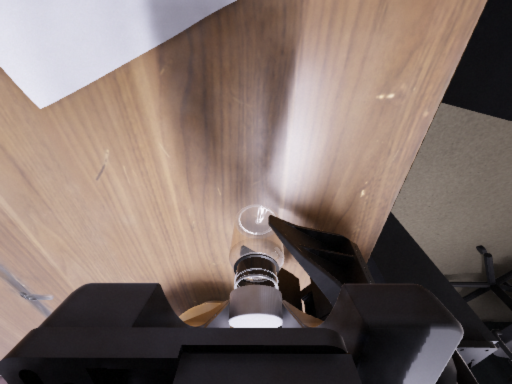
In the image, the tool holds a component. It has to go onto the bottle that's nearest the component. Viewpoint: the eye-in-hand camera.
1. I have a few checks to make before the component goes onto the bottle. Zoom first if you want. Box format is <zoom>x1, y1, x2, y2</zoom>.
<zoom>210, 240, 310, 340</zoom>
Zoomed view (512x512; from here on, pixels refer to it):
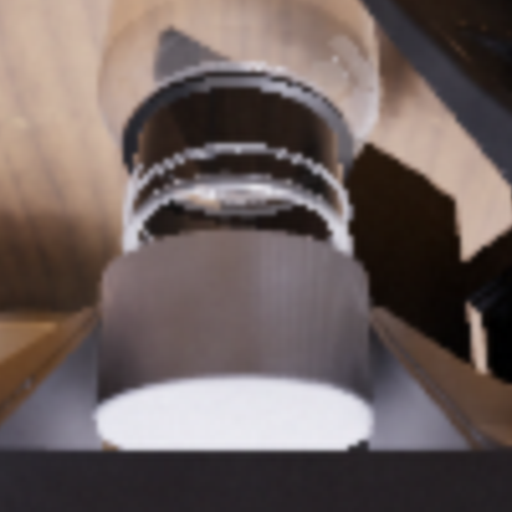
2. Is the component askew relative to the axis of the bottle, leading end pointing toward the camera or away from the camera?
Toward
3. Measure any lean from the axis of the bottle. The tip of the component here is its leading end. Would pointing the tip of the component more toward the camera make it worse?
Yes
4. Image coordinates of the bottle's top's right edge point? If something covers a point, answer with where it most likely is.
(351,256)
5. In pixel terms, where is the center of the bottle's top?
(236,254)
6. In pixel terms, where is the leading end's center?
(240,281)
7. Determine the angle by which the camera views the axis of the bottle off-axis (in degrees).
58°
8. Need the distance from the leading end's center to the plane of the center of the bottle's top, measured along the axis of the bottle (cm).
0.4 cm
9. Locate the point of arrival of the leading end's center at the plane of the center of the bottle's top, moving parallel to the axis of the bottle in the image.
(240,256)
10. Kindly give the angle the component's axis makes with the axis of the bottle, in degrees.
10°
